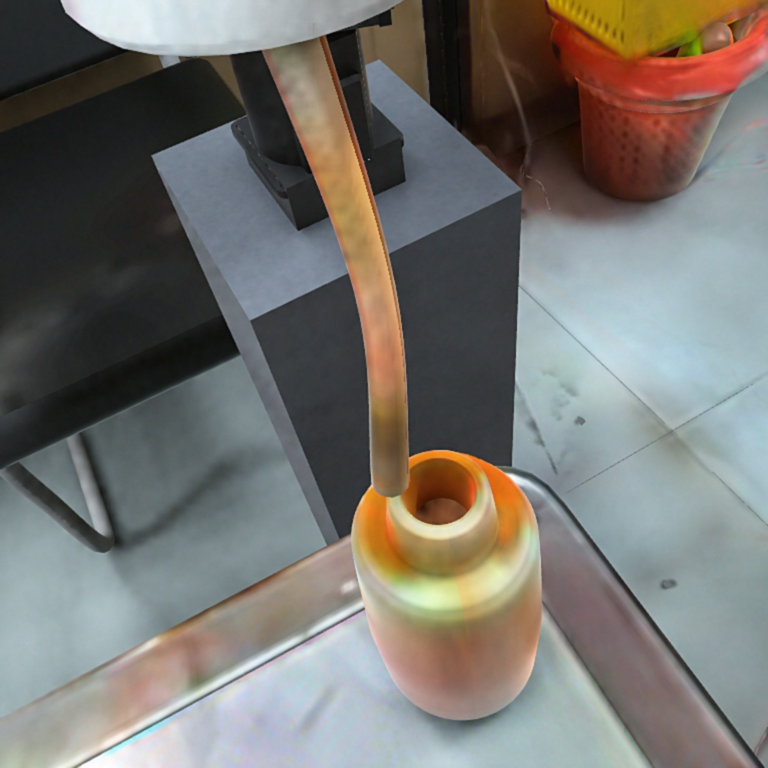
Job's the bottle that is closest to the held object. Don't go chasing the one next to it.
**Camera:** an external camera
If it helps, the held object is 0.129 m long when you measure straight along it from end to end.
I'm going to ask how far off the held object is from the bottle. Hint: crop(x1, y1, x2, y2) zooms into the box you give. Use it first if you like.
crop(240, 330, 540, 630)
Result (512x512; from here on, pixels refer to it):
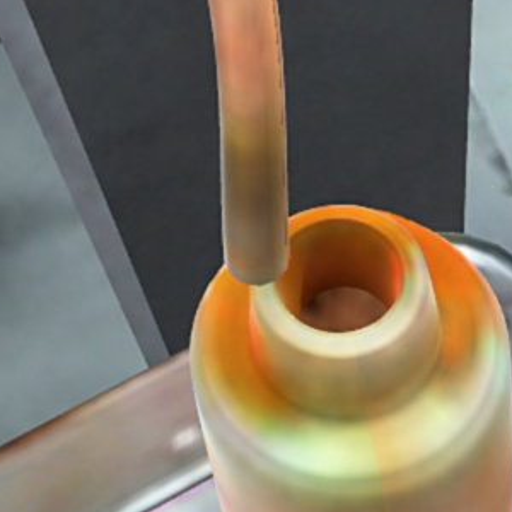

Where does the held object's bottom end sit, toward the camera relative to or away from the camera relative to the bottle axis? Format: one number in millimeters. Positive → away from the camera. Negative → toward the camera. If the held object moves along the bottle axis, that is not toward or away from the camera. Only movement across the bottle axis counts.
-3.7

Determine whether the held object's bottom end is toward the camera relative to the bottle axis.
yes

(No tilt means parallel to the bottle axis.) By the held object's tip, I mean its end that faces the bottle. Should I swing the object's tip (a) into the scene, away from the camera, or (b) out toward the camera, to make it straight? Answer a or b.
a

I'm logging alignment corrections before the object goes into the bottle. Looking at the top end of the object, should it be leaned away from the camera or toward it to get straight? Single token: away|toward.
toward

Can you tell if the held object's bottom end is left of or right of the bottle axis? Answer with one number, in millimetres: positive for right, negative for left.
-8.4

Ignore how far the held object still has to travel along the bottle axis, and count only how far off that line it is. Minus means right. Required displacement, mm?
-8.4 mm
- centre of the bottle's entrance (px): (337, 275)
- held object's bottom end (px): (258, 262)
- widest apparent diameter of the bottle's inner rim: 126 px
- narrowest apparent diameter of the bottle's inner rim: 110 px
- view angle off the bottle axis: 28 deg
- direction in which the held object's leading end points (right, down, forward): [0.12, 0.64, 0.76]
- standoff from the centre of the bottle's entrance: 13.3 mm
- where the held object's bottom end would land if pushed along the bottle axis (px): (271, 317)
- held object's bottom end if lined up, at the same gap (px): (330, 218)
